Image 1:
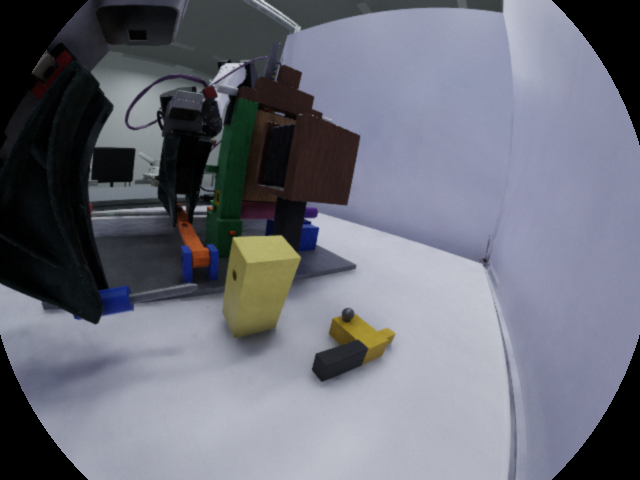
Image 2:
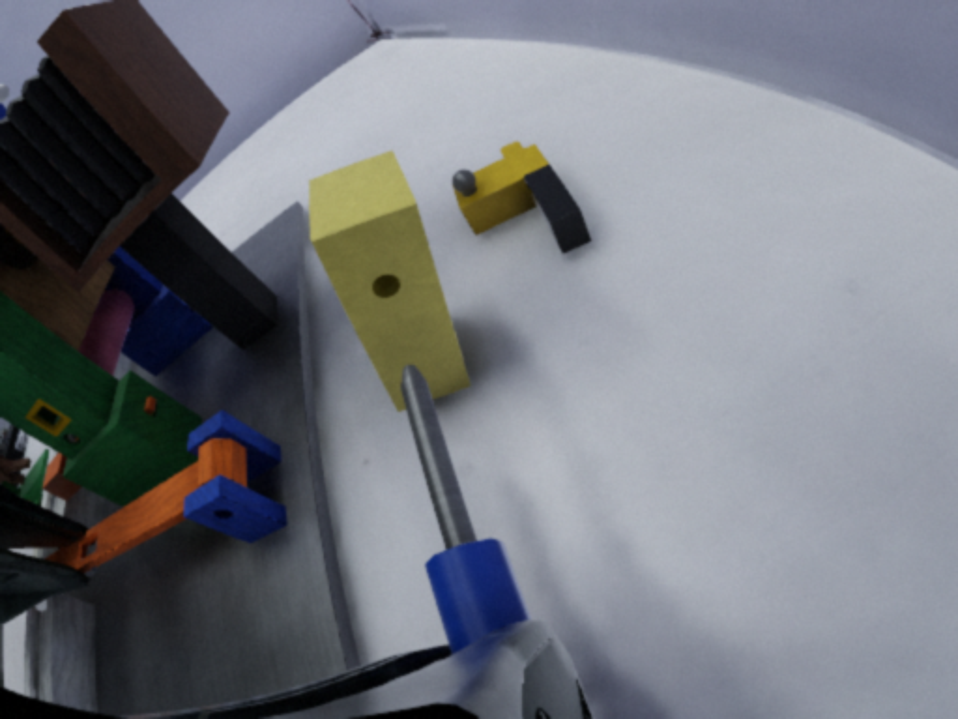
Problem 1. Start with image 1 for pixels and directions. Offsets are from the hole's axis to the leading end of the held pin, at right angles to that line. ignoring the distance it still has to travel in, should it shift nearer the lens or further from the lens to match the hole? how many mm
nearer the lens, 4.6 mm

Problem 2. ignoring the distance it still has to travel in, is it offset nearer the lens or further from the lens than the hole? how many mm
further from the lens, 4.6 mm

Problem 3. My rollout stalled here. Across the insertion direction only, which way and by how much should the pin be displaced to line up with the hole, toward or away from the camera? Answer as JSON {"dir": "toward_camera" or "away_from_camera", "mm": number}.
{"dir": "toward_camera", "mm": 4.6}

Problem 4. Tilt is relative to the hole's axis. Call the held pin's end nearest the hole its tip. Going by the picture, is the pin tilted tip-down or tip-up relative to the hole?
tip-up

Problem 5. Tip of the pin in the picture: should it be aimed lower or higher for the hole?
lower

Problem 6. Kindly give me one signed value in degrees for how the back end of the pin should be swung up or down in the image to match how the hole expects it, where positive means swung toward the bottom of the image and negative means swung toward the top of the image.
-4°

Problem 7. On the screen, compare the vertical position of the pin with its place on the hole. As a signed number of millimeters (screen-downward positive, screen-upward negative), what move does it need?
-4.0 mm

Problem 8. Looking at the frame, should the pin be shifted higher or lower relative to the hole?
Higher

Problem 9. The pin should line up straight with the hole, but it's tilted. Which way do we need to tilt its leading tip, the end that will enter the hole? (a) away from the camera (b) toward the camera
a

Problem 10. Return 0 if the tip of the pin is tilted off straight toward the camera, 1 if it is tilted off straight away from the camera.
0
